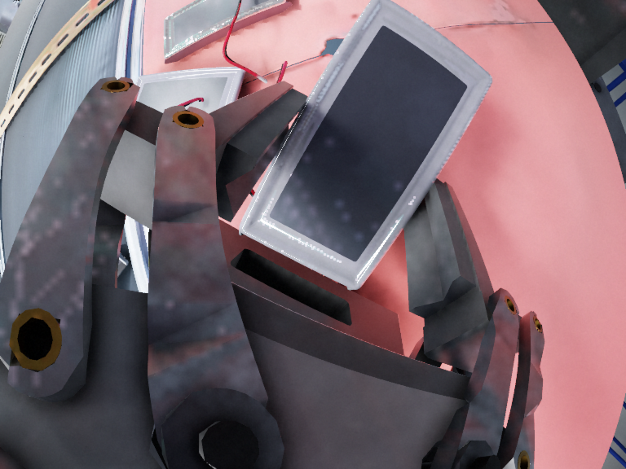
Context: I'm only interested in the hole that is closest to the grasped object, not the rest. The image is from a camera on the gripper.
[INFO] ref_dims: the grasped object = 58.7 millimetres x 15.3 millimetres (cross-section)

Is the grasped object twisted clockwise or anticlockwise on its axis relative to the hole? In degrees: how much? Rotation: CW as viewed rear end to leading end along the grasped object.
3° anticlockwise

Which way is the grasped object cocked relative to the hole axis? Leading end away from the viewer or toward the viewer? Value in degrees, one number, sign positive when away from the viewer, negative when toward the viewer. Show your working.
Leading end at (296, 263)
50 mm back along its center line: (357, 164)
If it were straight, that would be at (358, 167)
The difference has a component of 3.3 px away from the viewer
At about 0.47 px/mm, that's 3.3 / 0.47 = 7.0 mm
Its rear end leans asin(7.0 / 50) = 8° that way, so its leading end points toward the viewer
Answer: -8

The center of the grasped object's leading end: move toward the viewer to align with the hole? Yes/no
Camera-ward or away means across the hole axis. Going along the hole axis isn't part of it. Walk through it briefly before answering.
Leading end at (296, 263), hole at (295, 286)
Gap along the axis ≈ 6.9 mm
Pushed straight in, it lands at (289, 273)
Its miss has a component of 7.3 px away from the viewer
Scale that way ≈ 1.35 px/mm
Offset = 7.3 / 1.35 = 5.4 mm
Answer: yes

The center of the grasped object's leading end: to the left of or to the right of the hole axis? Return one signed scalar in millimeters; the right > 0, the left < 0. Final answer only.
-5.6

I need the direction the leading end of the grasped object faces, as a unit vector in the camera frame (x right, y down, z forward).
[-0.50, 0.81, 0.33]

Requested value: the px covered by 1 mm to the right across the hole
2.3

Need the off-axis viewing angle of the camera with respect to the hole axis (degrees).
52

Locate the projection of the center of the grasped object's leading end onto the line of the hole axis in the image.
(302, 276)
